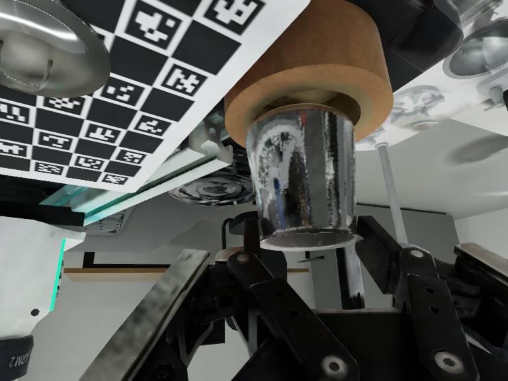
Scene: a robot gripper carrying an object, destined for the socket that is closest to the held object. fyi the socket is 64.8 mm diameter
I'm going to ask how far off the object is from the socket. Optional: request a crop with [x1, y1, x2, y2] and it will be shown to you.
[150, 40, 440, 330]
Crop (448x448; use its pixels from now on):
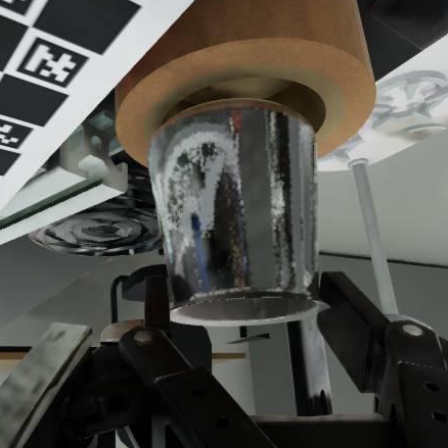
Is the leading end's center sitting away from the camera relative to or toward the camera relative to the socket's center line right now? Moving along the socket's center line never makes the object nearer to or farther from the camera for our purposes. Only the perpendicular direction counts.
Toward
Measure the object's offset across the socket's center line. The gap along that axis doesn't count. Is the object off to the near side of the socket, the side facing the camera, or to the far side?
near
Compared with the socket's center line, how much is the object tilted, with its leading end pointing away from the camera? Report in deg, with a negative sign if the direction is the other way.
0.6
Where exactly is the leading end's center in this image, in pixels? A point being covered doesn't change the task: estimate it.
[228, 139]
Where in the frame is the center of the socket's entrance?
[241, 128]
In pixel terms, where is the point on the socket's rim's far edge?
[244, 164]
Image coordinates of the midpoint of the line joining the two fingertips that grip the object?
[241, 295]
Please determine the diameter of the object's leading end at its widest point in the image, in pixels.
153 px
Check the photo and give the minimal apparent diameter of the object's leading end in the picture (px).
77 px
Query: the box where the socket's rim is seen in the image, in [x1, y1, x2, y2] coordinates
[160, 77, 326, 165]
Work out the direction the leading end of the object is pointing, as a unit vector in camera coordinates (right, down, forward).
[-0.02, -0.94, 0.34]
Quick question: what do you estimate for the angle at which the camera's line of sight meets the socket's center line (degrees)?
59.4 degrees
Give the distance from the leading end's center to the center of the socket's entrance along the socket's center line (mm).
7 mm
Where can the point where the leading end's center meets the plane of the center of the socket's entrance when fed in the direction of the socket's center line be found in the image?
[227, 124]
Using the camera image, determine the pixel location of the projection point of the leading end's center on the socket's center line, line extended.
[243, 143]
